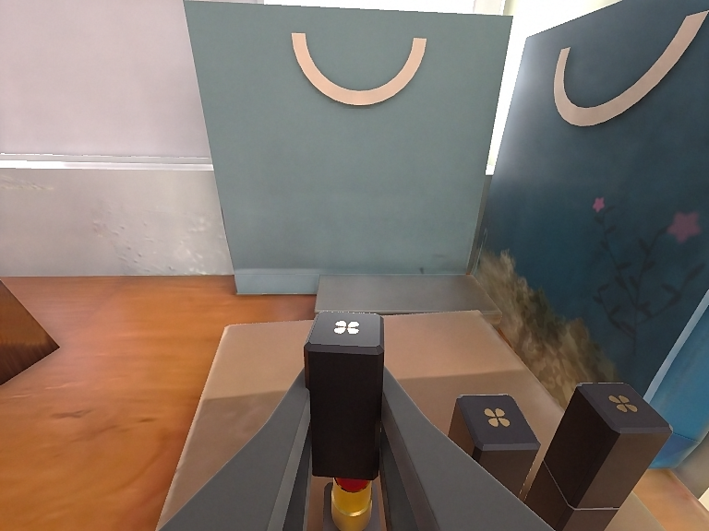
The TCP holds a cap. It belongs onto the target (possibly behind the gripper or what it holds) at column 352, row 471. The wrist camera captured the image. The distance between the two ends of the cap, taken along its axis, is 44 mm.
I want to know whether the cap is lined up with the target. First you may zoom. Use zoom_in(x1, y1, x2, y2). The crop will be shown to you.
zoom_in(210, 281, 460, 531)
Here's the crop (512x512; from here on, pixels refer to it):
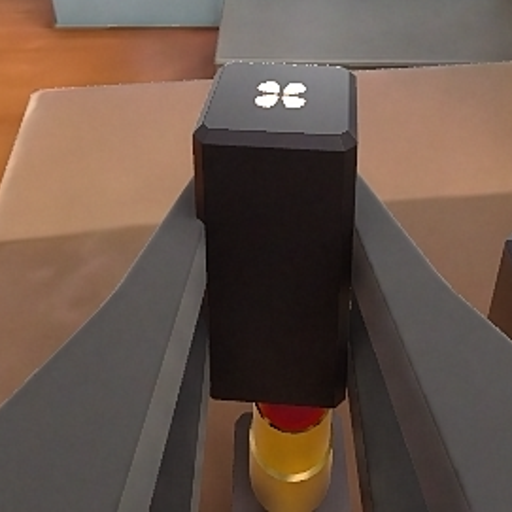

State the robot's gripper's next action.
Tilt the cap's rear end 7° toward the camera, pivoting on its leading end. Move the cap 2.4 mm right. Then guide it straight on.

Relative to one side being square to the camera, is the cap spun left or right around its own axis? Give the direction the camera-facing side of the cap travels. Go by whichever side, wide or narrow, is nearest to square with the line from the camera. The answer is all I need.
Left

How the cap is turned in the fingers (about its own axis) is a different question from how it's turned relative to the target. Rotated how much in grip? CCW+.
-7°

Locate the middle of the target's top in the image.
(293, 390)

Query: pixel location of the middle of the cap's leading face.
(280, 341)

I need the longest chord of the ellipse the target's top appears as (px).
82 px

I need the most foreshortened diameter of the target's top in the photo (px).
78 px

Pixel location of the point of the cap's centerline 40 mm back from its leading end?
(280, 119)

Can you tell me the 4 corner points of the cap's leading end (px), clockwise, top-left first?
(226, 286), (346, 294), (346, 410), (201, 398)

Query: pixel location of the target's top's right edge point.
(333, 392)

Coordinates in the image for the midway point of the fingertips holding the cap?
(275, 200)

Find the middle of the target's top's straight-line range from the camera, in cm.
12.9 cm

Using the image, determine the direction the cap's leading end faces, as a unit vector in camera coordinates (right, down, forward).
[-0.01, 0.95, 0.32]

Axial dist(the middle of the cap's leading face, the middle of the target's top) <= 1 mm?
No

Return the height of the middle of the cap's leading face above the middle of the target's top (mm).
12.0 mm

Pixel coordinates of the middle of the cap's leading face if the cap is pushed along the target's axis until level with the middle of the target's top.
(279, 388)
